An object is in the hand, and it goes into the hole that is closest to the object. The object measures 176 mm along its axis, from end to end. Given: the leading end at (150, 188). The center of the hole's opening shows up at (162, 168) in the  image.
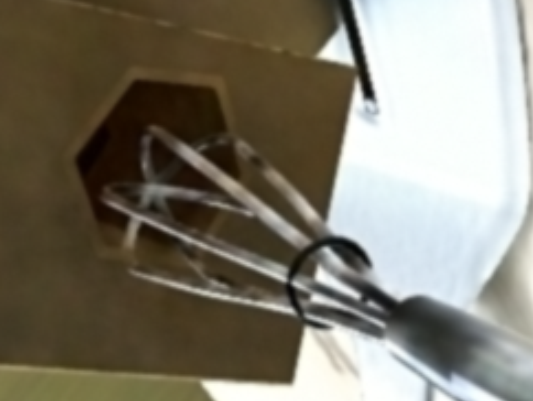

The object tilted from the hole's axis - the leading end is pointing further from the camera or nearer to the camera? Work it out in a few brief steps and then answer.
If it were straight, the object would be seen about 32° from end-on
It's seen about 22° from end-on
Its tail end leans 32 - 22 = 10° nearer to the camera, so its leading end points further from the camera
Final answer: Further
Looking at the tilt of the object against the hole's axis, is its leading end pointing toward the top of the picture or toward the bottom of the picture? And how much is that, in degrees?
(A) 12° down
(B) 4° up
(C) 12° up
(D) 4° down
B
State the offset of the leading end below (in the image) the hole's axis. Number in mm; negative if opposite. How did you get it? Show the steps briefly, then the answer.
Leading end at (150, 188), hole at (162, 168)
Gap along the axis ≈ 0.6 mm
Pushed straight in, it lands at (147, 187)
Its miss has a component of 22.2 px toward the bottom of the picture
Scale that way ≈ 8.66 px/mm
Offset = 22.2 / 8.66 = 2.6 mm
Final answer: 2.6
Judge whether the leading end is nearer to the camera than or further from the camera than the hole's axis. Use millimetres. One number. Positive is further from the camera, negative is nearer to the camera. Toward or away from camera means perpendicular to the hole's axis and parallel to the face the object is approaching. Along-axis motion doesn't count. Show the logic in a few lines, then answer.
Leading end at (150, 188), hole at (162, 168)
Gap along the axis ≈ 0.6 mm
Pushed straight in, it lands at (147, 187)
Its miss has a component of 8.2 px nearer to the camera
Scale that way ≈ 7.46 px/mm
Offset = 8.2 / 7.46 = 1.1 mm
Final answer: -1.1
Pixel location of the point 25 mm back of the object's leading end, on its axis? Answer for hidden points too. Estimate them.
(231, 231)
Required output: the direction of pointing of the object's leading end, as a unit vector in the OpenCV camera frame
[-0.47, -0.20, 0.86]
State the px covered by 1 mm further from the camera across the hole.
7.4
